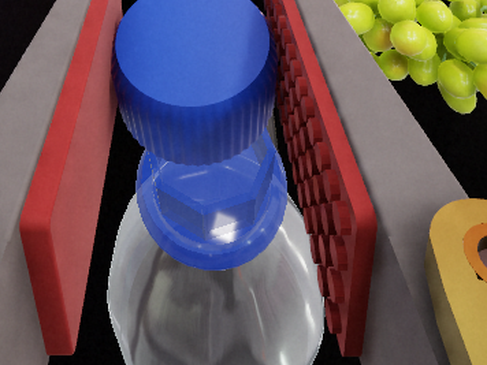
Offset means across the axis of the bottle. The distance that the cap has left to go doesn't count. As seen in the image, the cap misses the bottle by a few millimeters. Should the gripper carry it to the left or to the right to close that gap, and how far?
To the right, 2 mm
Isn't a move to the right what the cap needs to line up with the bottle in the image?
Yes
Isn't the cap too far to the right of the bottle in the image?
No
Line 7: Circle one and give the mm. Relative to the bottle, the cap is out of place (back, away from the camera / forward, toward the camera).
Back, away from the camera, 8 mm
